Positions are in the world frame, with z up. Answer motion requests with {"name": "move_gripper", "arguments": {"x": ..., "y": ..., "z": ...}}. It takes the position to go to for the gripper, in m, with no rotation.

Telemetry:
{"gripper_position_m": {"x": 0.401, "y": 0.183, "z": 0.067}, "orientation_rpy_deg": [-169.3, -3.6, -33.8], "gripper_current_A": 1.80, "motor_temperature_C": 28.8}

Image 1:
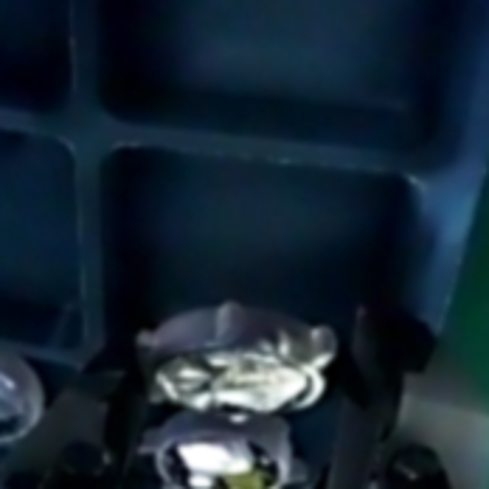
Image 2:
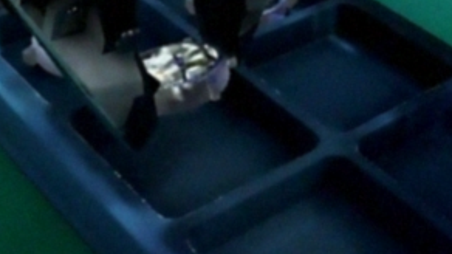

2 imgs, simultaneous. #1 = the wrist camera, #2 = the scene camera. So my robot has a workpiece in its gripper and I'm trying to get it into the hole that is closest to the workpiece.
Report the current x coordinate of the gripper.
0.401 m

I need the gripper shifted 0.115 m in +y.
{"name": "move_gripper", "arguments": {"x": 0.401, "y": 0.298, "z": 0.067}}

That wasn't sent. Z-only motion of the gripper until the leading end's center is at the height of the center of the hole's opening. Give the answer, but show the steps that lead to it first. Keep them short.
Now at {"x": 0.401, "y": 0.183, "z": 0.067}
Move by {"x": 0.000, "y": 0.000, "z": -0.009}
x: 0.401 + 0.000 = 0.401
y: 0.183 + 0.000 = 0.183
z: 0.067 - 0.009 = 0.058
Answer: {"name": "move_gripper", "arguments": {"x": 0.401, "y": 0.183, "z": 0.058}}
